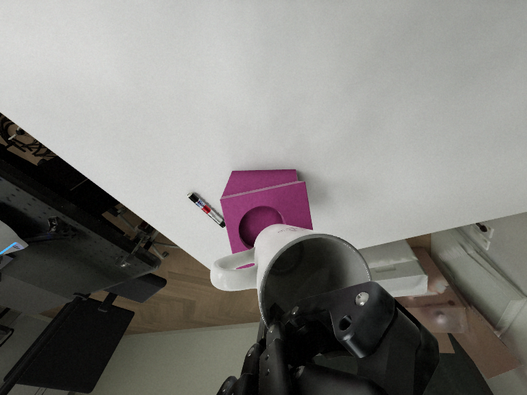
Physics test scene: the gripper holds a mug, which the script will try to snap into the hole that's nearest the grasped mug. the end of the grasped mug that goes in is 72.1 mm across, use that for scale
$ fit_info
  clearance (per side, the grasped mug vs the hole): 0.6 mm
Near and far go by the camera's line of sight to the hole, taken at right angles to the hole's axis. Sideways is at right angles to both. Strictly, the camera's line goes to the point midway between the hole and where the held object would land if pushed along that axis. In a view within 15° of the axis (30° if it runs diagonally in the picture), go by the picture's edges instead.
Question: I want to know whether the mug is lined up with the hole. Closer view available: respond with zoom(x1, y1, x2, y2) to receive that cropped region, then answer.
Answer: zoom(170, 130, 420, 380)
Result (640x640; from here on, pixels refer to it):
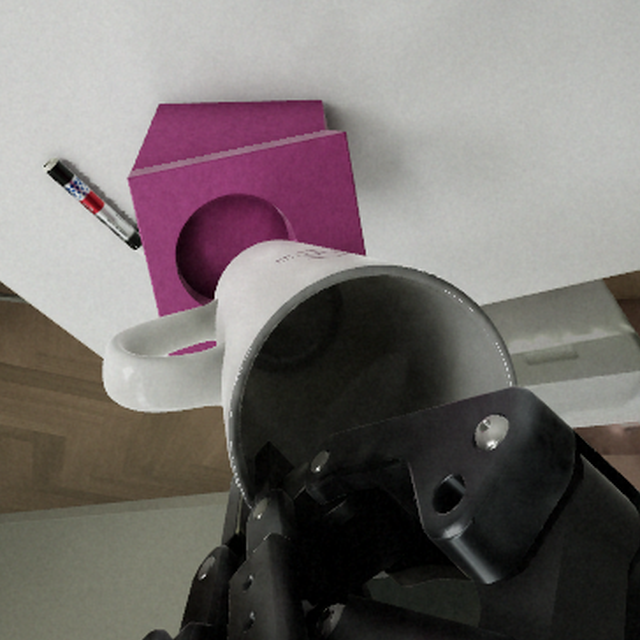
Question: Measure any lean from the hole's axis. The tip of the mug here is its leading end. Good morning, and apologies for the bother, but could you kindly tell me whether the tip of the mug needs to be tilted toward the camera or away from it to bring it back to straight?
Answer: Toward
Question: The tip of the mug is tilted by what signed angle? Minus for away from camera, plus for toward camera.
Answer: -7.5°
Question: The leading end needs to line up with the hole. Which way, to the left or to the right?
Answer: left
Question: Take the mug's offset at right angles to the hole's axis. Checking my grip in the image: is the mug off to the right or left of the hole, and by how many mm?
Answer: Right, 5.5 mm
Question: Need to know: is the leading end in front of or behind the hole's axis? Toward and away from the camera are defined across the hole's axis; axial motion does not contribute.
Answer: behind
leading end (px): (278, 304)
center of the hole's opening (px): (237, 254)
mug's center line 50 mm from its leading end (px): (303, 332)
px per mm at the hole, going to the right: 1.7
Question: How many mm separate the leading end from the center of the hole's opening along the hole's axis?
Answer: Unclear from this far: probably 22 to 51 mm. A closer look would help.
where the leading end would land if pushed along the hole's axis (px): (265, 284)
